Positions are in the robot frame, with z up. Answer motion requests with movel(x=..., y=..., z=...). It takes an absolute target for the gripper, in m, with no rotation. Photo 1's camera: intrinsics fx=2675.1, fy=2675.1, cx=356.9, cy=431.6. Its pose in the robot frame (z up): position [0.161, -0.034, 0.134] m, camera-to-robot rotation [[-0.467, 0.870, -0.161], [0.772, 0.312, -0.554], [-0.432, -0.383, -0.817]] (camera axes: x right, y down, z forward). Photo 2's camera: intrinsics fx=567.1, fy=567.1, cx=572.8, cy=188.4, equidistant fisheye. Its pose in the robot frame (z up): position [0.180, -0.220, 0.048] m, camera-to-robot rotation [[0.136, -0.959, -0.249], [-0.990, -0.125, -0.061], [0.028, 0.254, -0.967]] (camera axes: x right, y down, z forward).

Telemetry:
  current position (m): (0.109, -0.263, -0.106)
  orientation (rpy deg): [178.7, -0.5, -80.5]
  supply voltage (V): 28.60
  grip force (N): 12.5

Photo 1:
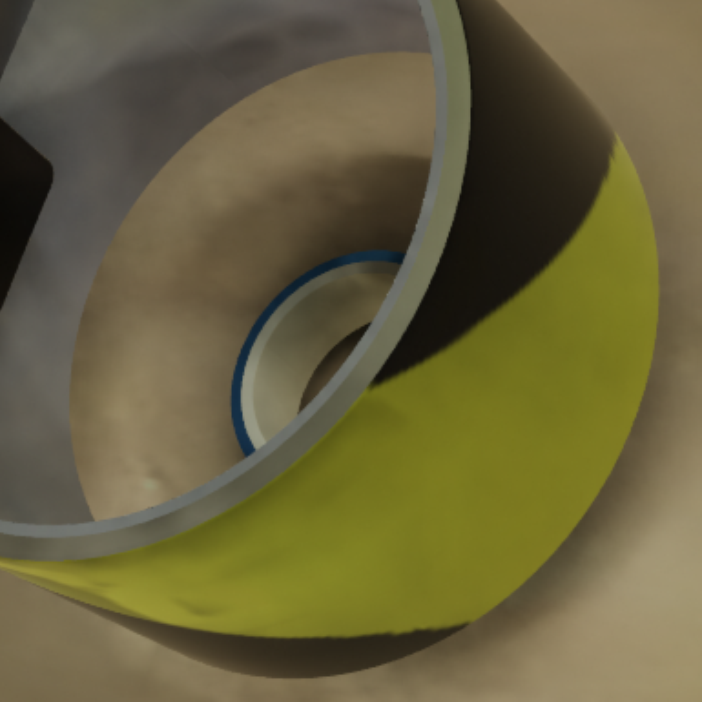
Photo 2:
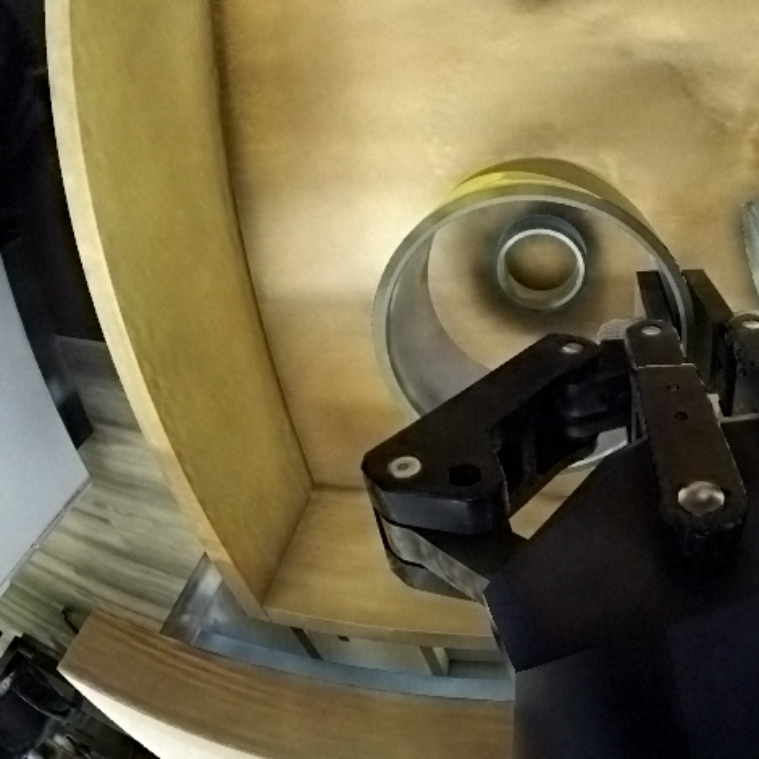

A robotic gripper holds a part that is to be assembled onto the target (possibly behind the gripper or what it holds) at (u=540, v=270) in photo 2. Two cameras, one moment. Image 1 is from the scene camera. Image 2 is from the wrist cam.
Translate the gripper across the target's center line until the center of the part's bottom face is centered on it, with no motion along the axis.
movel(x=0.111, y=-0.263, z=-0.106)

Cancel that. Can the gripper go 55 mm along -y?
movel(x=0.109, y=-0.318, z=-0.106)
